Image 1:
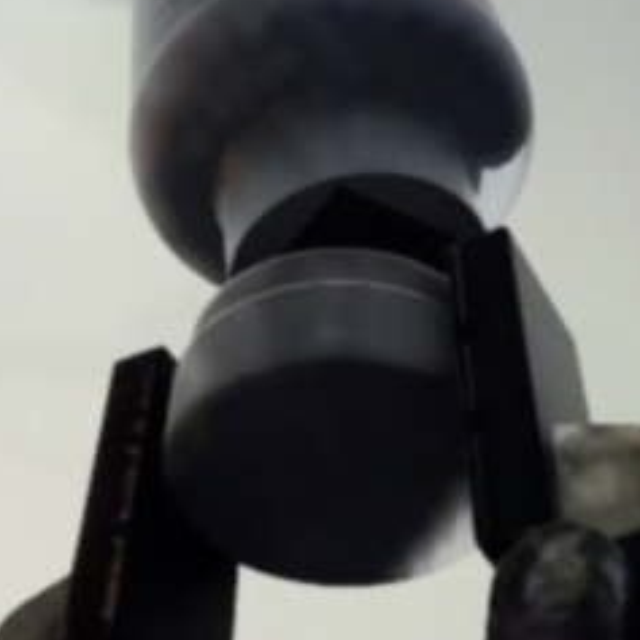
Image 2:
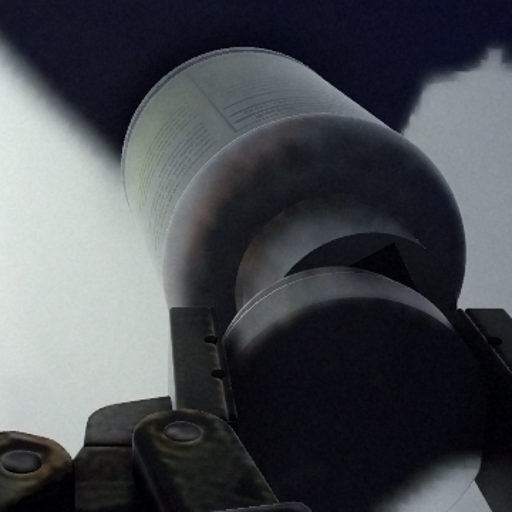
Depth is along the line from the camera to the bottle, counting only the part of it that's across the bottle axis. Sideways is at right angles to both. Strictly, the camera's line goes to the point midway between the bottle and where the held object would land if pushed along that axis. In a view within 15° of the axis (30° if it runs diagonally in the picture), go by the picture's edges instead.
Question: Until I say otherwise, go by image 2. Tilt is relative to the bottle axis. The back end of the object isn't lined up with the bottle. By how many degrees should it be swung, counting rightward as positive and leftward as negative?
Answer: +4°

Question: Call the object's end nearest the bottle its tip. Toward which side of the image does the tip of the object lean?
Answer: Right

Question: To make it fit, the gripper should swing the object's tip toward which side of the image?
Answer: Left

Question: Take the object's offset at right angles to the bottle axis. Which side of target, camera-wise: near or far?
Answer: Far.

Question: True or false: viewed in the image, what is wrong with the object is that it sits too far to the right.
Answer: False

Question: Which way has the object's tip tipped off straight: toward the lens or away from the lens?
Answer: Away from the lens, by 7°.

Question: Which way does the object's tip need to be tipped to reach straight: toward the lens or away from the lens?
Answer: Toward the lens, by 7°.

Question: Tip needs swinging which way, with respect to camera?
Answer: Toward the camera.
